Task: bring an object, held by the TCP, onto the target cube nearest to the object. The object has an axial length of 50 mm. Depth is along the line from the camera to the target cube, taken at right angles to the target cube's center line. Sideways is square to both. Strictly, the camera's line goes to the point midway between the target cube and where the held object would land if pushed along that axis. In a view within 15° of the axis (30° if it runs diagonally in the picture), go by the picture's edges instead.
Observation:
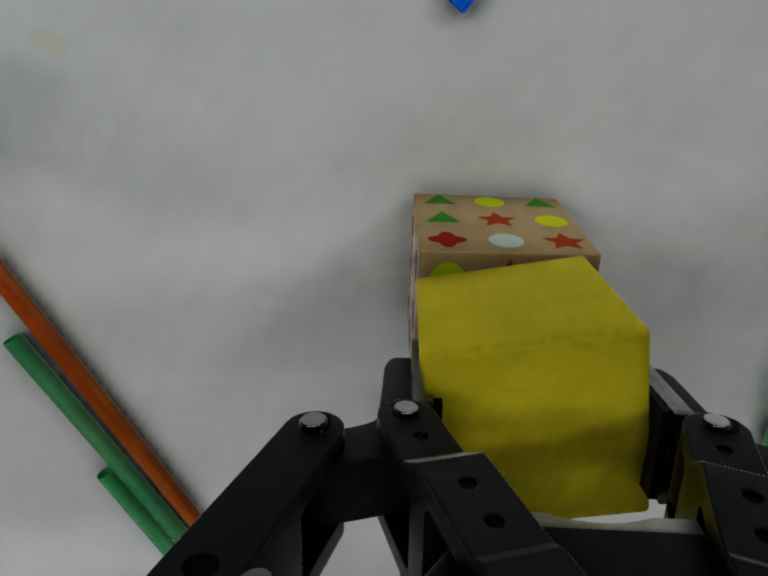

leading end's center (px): [505, 340]
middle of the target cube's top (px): [501, 332]
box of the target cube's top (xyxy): [411, 251, 604, 402]
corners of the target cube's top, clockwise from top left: [419, 251], [604, 256], [573, 402], [411, 398]
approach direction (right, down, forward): [0.01, -0.46, 0.89]
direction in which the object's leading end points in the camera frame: [0.04, -0.37, 0.93]
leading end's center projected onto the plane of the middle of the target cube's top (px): [503, 334]

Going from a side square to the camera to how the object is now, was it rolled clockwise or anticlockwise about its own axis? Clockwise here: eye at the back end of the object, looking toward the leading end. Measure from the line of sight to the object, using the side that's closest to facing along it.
clockwise

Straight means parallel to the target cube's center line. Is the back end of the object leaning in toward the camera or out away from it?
toward

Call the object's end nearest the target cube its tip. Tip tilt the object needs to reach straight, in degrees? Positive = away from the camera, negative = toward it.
-6°

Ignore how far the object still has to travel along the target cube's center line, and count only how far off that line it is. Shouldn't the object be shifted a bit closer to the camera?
Yes

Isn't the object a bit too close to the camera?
No

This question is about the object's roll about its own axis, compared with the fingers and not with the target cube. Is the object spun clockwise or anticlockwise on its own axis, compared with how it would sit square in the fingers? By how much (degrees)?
anticlockwise, 10°

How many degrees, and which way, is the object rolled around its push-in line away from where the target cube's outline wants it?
11° counterclockwise.

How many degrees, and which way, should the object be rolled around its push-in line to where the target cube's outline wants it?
11° clockwise.
